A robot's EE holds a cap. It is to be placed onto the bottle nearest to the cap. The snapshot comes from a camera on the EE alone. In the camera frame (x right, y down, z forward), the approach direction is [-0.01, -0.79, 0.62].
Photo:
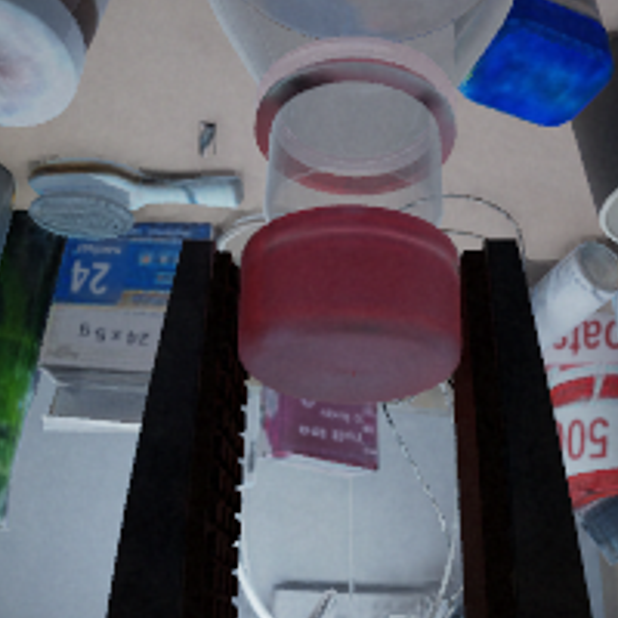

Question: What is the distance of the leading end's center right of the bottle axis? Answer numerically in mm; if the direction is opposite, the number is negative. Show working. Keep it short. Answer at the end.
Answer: Leading end at [350, 264], bottle at [353, 216]
Gap along the axis ≈ 5.2 mm
Pushed straight on, it lands at [351, 234]
Its miss has a component of 1.6 px left
Scale that way ≈ 6.81 px/mm
Offset = 1.6 / 6.81 = 0.2 mm
Answer: -0.2

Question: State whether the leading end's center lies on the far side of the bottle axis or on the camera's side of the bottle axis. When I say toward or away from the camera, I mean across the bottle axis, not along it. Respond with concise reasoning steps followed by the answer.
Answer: Leading end at [350, 264], bottle at [353, 216]
Gap along the axis ≈ 5.2 mm
Pushed straight on, it lands at [351, 234]
Its miss has a component of 17.2 px away from the camera
Scale that way ≈ 3.69 px/mm
Offset = 17.2 / 3.69 = 4.7 mm
Answer: far side

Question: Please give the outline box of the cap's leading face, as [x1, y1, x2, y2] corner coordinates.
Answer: [241, 202, 459, 311]

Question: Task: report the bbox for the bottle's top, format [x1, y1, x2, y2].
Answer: [262, 161, 443, 262]

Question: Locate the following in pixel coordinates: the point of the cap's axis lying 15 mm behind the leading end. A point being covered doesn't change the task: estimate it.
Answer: [349, 359]

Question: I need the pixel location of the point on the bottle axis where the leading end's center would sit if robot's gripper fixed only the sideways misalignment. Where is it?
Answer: [352, 247]
